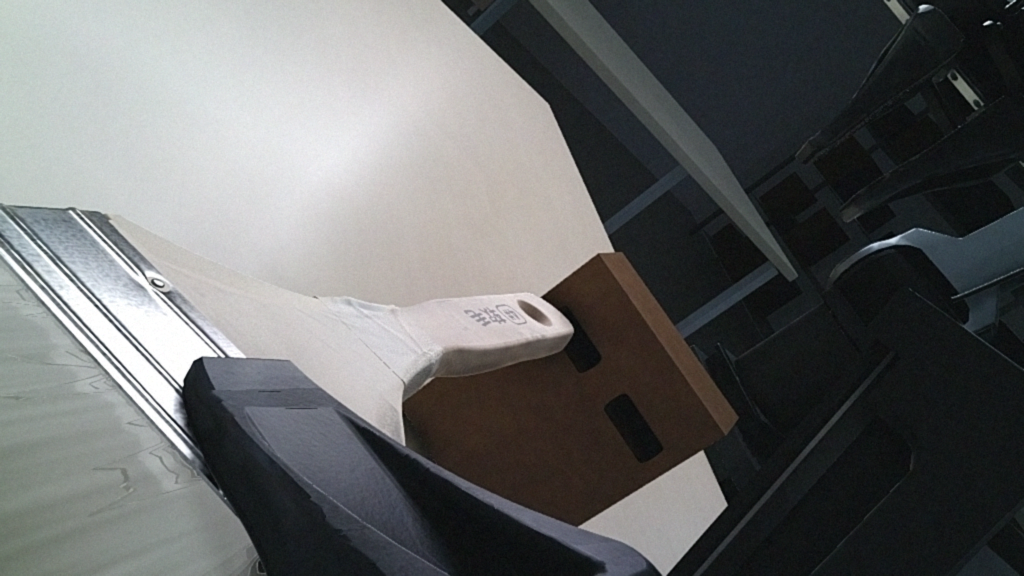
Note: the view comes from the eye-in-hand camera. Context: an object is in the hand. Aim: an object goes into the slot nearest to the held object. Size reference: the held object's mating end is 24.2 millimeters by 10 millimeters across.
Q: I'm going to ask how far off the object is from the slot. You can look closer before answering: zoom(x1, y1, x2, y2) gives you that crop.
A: zoom(430, 200, 650, 420)
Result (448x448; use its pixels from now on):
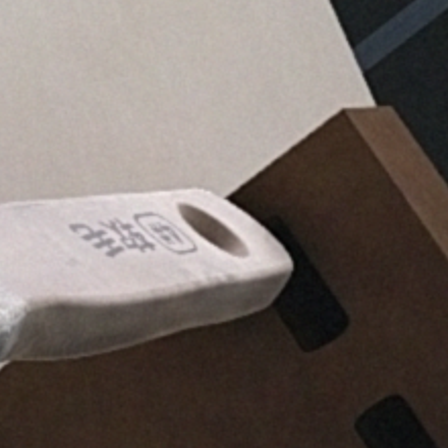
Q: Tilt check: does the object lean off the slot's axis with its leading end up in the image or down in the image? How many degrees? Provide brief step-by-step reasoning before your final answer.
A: Leading end at [246, 244]
50 mm back along its center line: [130, 267]
If it were straight, that would be at [130, 273]
The difference has a component of 6.0 px up in the image
At about 6.58 px/mm, that's 6.0 / 6.58 = 0.9 mm
Its tail end leans asin(0.9 / 50) = 1° that way, so its leading end points down in the image
So: Down, 1°
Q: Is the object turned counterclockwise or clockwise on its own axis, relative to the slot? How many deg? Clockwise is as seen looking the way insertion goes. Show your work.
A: Across its leading end, its midline runs from [220, 223] to [272, 266]
Matched to the slot, that would run from [227, 216] to [265, 273]
So it's rolled about 17° counterclockwise
So: Counterclockwise, 17°
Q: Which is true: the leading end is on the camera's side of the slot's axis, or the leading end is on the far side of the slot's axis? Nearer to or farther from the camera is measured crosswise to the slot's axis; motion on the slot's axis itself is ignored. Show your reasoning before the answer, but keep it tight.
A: Leading end at [246, 244], slot at [291, 283]
Gap along the axis ≈ 5.2 mm
Pushed straight in, it lands at [256, 242]
Its miss has a component of 21.6 px away from the camera
Scale that way ≈ 5.17 px/mm
Offset = 21.6 / 5.17 = 4.2 mm
So: Far side
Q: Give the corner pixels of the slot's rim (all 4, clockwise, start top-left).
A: [230, 243], [275, 209], [353, 325], [307, 357]
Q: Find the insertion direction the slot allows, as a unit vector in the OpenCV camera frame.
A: [0.40, -0.05, 0.92]
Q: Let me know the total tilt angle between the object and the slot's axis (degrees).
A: 1°
